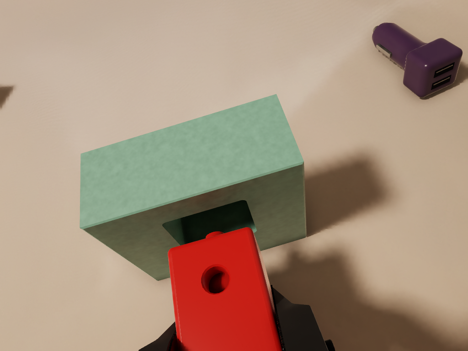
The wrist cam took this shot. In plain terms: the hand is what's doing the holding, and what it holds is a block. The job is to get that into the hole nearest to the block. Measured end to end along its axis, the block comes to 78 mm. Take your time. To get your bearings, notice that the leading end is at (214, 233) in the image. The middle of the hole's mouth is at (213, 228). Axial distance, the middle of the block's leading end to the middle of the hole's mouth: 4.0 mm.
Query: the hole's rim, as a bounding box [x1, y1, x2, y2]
[160, 198, 257, 252]
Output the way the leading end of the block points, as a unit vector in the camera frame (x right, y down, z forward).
[-0.20, -0.81, 0.55]
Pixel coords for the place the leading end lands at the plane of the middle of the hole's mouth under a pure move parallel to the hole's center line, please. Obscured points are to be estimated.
(213, 226)
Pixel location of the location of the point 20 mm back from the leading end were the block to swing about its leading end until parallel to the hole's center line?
(223, 277)
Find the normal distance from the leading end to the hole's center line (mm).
2.4 mm
